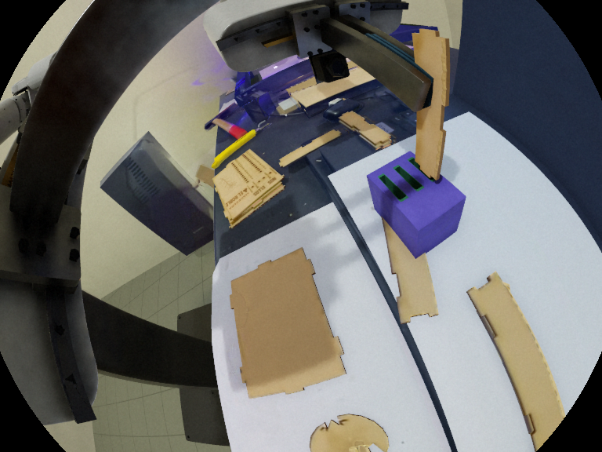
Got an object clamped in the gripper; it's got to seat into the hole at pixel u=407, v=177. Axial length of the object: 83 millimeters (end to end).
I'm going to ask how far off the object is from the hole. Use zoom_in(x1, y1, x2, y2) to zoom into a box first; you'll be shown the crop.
zoom_in(340, 50, 530, 240)
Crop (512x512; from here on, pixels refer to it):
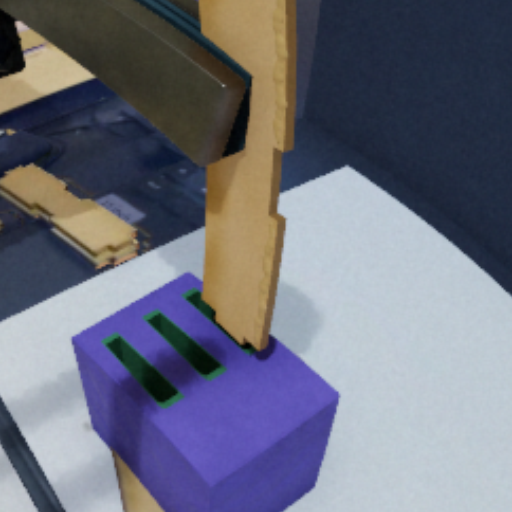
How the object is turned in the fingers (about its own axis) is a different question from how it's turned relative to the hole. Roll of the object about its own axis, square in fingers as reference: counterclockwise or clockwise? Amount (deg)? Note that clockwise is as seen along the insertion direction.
clockwise, 4 deg
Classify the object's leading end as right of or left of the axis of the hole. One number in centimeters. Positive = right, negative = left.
1.23
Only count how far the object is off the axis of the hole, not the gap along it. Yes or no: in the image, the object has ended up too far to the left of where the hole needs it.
No
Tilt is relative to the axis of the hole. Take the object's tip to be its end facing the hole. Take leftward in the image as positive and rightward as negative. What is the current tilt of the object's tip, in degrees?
6°
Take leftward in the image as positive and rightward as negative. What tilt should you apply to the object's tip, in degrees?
-6°
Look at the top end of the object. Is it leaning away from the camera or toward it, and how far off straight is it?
Away from the camera, 4 degrees
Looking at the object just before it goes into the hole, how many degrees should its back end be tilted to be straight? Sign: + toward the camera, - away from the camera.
+4°
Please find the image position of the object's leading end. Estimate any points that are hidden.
x=232, y=330
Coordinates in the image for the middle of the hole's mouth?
x=181, y=343
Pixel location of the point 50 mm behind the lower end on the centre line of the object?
x=247, y=123
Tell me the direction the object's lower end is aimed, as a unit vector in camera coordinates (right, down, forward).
[0.28, 0.60, 0.75]
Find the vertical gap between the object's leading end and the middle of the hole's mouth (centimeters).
0.32 cm
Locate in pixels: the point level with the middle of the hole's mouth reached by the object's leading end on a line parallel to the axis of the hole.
x=232, y=340
